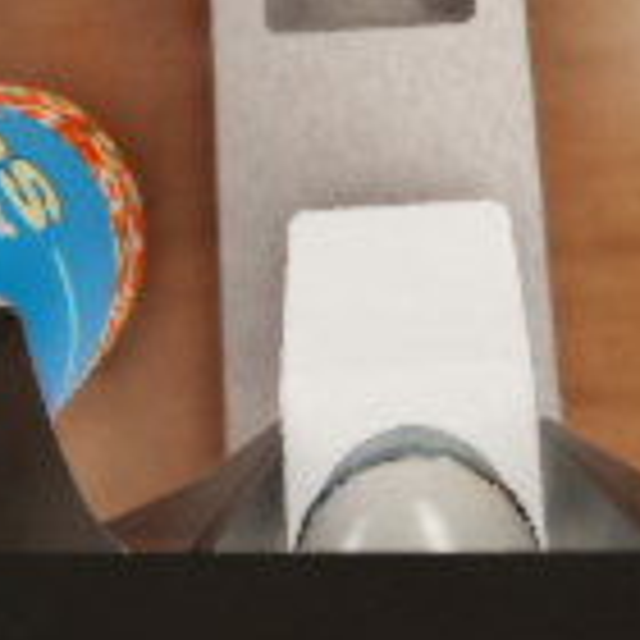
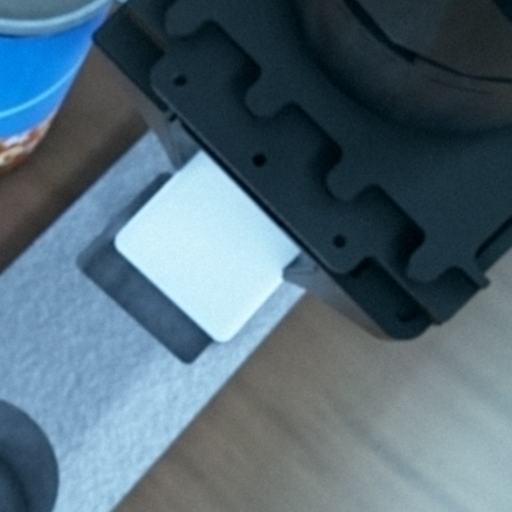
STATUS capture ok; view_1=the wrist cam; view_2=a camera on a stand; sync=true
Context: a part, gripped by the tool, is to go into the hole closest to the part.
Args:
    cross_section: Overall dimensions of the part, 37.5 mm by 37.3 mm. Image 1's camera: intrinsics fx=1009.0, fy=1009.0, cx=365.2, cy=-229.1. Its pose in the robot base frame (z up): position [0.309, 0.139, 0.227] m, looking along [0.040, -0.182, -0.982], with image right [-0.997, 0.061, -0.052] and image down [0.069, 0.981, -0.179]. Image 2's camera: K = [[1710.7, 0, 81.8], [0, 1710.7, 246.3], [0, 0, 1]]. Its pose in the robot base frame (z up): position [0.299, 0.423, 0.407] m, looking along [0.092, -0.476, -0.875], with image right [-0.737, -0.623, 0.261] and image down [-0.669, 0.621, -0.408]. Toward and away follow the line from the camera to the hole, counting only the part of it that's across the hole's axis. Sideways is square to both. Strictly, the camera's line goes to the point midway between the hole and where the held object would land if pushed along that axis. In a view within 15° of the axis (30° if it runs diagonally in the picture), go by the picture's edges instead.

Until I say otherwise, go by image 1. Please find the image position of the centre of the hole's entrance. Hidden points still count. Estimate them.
(391, 367)

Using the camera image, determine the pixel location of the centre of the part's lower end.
(405, 316)

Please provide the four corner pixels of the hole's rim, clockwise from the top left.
(274, 253), (494, 242), (513, 487), (284, 496)

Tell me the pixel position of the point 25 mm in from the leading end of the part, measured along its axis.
(408, 389)

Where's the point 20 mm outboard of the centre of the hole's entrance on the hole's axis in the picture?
(387, 419)

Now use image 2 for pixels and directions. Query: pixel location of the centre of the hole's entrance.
(176, 265)

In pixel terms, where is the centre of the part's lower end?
(211, 246)

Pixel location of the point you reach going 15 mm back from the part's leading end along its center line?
(230, 225)

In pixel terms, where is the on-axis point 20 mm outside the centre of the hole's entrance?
(202, 232)

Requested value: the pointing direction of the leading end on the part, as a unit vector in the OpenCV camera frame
[-0.23, 0.34, 0.91]

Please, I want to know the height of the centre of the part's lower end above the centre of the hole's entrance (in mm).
3.2 mm

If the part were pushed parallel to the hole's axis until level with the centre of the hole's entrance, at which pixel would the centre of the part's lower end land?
(207, 251)

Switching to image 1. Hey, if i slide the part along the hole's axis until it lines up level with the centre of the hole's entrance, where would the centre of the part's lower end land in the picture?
(405, 309)

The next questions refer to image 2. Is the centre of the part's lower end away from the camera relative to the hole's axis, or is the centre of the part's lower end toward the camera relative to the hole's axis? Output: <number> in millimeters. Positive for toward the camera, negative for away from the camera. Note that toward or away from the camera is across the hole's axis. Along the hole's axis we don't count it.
-8.8

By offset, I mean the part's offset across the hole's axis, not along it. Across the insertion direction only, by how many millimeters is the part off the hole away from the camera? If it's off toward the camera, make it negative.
+8.8 mm

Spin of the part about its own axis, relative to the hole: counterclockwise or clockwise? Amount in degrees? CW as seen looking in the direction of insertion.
0 degrees

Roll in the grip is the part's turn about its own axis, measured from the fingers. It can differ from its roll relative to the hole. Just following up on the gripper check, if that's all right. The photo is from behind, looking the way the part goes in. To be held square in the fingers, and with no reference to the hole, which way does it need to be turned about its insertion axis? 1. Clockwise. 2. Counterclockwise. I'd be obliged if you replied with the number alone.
1

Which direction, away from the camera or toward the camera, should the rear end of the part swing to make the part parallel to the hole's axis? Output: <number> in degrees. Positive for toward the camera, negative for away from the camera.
-4

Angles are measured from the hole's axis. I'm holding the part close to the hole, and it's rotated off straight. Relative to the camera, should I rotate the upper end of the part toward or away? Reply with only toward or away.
away

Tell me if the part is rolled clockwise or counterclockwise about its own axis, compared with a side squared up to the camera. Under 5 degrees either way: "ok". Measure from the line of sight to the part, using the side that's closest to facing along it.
ok

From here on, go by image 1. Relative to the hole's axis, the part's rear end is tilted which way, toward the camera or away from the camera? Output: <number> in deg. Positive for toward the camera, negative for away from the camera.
-4

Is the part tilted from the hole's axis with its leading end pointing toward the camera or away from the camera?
toward
